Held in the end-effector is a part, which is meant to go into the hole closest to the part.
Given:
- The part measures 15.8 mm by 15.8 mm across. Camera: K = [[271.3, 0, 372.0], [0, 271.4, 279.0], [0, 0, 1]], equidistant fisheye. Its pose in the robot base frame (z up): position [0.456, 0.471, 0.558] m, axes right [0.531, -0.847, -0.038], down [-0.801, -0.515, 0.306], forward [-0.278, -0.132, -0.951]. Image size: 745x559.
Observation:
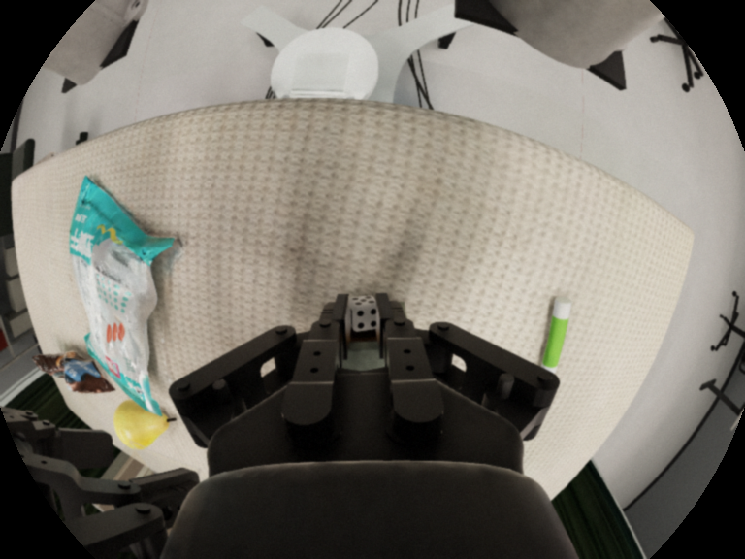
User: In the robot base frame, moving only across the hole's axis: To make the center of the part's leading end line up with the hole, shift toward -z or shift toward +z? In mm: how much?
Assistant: 0 mm

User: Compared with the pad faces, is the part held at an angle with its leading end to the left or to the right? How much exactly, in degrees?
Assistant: 0.0°
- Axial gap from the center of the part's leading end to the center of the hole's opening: 4 mm
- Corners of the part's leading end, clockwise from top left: (348, 321), (373, 318), (380, 329), (353, 333)
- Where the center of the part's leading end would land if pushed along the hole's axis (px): (364, 331)

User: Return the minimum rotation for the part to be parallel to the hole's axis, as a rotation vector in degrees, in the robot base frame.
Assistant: [0, 0, 4]

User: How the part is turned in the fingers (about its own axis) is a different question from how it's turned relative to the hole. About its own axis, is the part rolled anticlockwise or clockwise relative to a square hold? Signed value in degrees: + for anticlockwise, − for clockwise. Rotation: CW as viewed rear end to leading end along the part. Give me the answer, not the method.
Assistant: +13.8

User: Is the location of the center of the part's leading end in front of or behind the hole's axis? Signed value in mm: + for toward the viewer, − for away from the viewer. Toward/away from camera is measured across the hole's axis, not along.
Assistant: 0
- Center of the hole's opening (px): (363, 331)

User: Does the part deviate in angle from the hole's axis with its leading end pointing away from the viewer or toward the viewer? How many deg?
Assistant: Toward, 0.1°
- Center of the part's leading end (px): (364, 325)

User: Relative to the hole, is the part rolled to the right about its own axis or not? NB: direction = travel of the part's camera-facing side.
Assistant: Yes

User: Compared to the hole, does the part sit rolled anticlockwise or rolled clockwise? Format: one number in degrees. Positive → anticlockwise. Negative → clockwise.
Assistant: +18.3
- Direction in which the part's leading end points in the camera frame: [0.01, 0.95, 0.30]

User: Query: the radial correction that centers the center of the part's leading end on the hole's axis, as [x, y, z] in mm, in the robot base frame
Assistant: [-0.3, 0.3, 0.5]

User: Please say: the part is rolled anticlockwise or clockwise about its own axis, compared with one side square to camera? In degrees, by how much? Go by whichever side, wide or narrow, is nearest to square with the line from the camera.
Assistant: Anticlockwise, 13.6°
